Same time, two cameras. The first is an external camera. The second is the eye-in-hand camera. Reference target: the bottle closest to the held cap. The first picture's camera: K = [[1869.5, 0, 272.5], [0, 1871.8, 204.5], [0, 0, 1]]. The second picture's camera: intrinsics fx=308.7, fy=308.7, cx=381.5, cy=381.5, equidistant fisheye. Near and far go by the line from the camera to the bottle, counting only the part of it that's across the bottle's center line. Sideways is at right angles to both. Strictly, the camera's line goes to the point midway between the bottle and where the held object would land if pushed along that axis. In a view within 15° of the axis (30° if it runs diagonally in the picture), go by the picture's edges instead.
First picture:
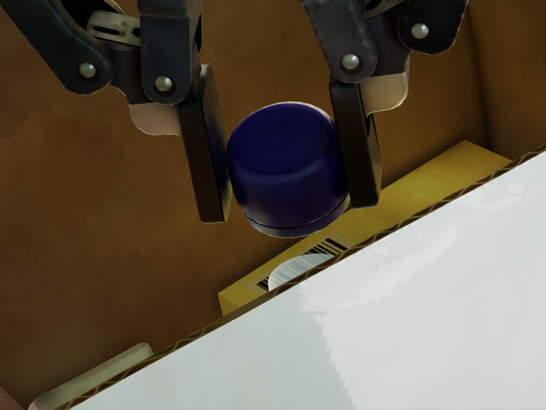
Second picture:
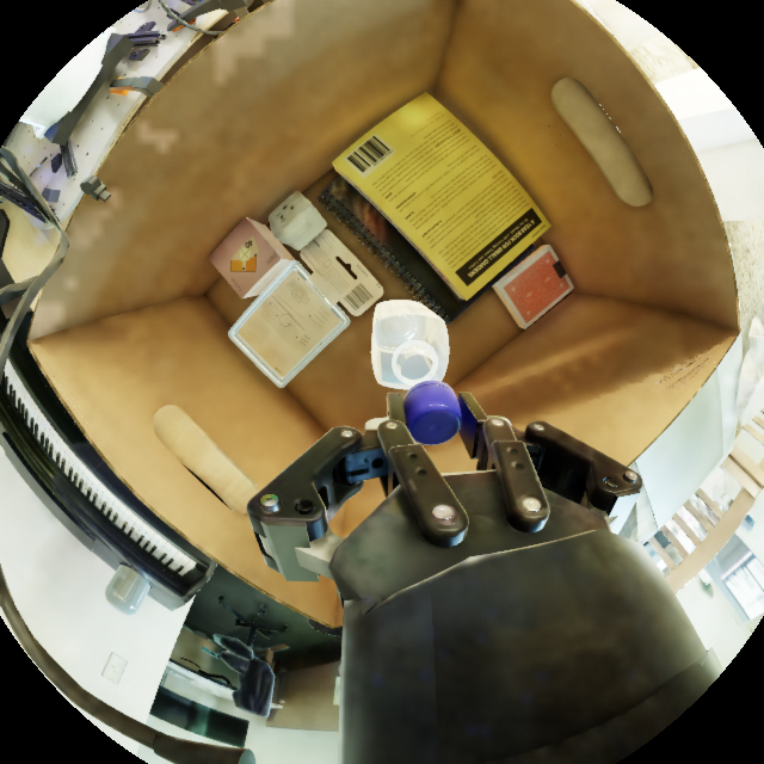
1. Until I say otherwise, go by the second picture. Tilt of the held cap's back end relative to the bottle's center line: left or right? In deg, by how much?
6° left

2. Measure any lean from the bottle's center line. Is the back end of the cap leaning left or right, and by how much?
Left, 6°

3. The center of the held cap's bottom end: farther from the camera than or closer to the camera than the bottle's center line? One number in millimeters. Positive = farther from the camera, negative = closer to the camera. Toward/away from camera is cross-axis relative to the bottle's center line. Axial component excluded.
7.7

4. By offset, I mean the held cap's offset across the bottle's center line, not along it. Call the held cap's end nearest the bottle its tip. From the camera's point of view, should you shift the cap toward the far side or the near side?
The near side

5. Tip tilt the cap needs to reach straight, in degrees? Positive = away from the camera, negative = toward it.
+14°

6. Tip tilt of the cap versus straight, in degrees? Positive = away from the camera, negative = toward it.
-14°
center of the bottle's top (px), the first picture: [308, 277]
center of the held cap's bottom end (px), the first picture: [297, 196]
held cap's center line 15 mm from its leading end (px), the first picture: [286, 157]
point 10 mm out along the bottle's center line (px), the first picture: [302, 247]
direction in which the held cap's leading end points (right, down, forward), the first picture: [0.20, 0.65, 0.73]
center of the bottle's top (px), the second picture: [418, 371]
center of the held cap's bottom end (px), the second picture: [429, 401]
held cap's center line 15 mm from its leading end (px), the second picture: [432, 418]
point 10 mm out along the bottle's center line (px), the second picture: [420, 376]
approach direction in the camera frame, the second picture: [-0.02, -0.35, 0.94]
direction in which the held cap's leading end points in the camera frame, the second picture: [-0.01, -0.58, 0.82]
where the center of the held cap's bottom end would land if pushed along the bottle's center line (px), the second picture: [421, 381]
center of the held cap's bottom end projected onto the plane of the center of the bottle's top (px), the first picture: [316, 291]

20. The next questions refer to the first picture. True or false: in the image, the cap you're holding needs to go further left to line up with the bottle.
True

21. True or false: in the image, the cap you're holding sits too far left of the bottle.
False
